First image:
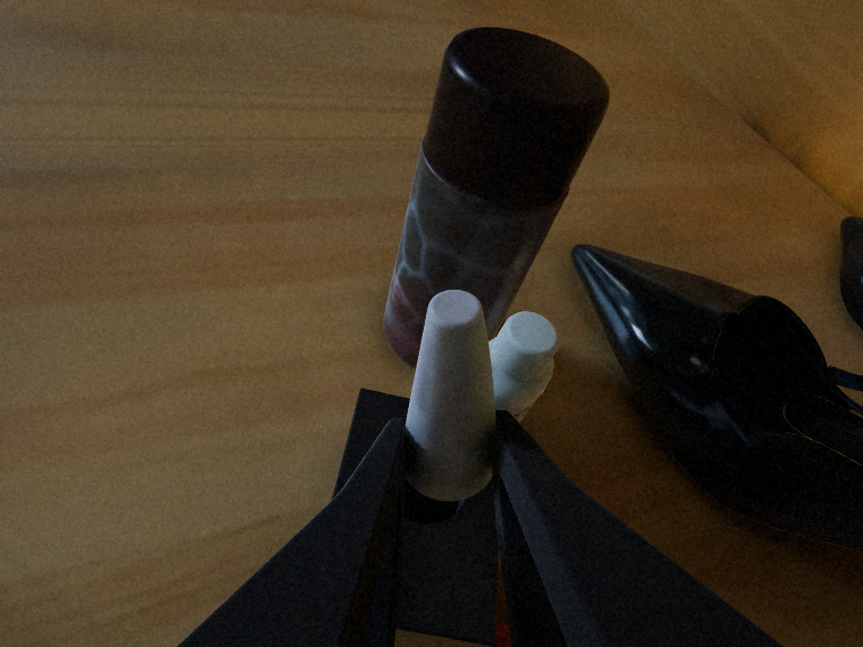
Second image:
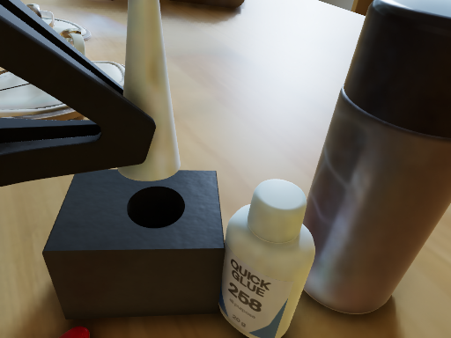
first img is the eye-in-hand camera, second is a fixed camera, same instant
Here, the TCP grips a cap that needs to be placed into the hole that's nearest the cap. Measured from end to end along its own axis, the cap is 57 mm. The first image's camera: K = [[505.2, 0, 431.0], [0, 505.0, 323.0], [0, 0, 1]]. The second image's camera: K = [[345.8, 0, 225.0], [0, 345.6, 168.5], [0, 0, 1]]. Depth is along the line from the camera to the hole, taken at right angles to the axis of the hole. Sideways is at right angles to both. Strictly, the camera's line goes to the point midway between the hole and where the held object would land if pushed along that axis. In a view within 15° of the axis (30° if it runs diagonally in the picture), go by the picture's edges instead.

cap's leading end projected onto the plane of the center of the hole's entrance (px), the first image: [430, 488]
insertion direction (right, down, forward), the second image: [-0.09, 0.80, 0.60]
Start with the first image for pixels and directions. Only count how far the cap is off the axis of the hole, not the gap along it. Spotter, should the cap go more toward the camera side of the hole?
No
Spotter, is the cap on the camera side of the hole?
Yes
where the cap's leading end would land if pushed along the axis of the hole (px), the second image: [151, 209]
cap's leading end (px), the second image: [149, 167]
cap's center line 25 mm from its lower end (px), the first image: [450, 406]
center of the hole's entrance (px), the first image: [425, 481]
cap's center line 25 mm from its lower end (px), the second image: [147, 98]
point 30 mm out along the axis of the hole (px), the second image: [153, 142]
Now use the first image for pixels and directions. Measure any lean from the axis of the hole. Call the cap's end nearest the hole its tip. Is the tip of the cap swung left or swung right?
It's swung right.
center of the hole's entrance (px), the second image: [156, 205]
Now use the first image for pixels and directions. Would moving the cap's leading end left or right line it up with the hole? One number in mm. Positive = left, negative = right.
+2.3
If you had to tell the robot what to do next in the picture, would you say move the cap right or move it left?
I'd say move it left.
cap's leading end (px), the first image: [447, 458]
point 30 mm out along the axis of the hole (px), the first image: [450, 434]
